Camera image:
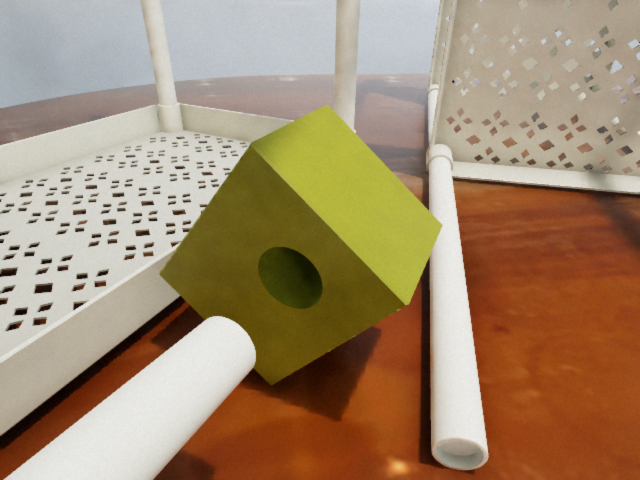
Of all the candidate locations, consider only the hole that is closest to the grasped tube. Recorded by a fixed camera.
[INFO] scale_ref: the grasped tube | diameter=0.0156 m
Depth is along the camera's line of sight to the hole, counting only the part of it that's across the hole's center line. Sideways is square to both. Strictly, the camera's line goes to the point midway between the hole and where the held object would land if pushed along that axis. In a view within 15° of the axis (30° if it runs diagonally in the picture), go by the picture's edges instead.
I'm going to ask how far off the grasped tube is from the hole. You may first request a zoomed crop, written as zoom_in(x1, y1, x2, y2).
zoom_in(40, 120, 400, 480)
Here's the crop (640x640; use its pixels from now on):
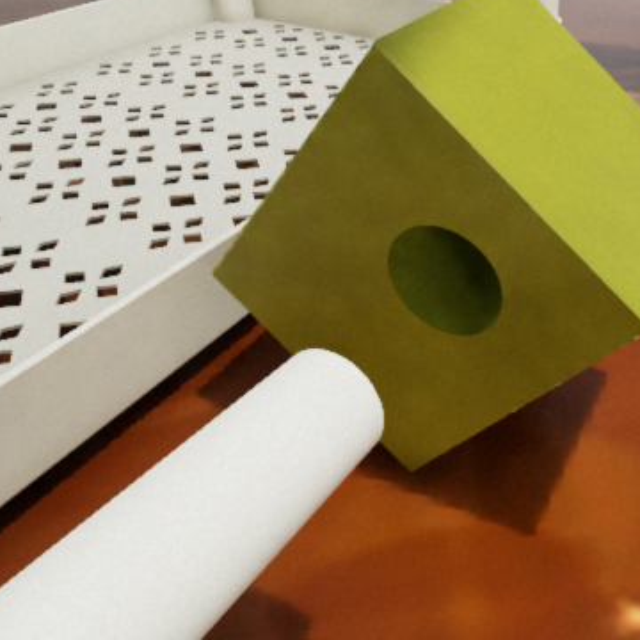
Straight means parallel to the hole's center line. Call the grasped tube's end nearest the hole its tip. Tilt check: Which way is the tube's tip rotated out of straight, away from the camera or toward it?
The tip is rotated 7.4° away from the camera.
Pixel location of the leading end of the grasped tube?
[333, 400]
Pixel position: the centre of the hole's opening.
[443, 282]
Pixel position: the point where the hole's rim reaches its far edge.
[414, 314]
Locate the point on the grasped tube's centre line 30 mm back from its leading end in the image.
[147, 576]
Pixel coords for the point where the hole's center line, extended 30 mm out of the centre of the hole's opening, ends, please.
[332, 407]
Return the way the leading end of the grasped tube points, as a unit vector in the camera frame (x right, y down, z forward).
[0.40, -0.34, 0.85]
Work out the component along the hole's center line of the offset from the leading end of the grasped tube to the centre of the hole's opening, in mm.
29 mm
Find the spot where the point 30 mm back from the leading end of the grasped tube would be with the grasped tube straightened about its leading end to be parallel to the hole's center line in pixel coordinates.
[152, 603]
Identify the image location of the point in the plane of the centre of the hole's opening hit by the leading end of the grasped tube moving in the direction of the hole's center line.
[440, 281]
